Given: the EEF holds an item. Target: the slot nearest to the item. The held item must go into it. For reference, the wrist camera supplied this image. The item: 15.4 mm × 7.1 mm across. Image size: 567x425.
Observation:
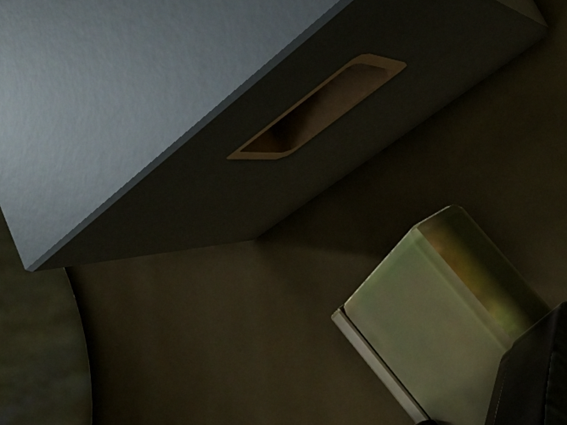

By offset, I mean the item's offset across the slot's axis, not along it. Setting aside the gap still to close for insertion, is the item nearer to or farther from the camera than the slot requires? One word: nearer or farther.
nearer
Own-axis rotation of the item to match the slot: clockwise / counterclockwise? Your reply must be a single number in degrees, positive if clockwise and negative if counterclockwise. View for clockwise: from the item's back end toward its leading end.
+15.1
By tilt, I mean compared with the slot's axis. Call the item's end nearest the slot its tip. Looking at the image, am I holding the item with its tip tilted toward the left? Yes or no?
Yes
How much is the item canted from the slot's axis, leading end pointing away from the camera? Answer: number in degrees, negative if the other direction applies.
+0.7
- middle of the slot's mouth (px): (317,111)
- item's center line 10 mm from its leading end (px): (462,344)
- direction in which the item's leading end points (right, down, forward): [-0.64, -0.75, 0.15]
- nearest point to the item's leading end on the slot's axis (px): (392,264)
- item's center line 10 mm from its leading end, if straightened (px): (440,359)
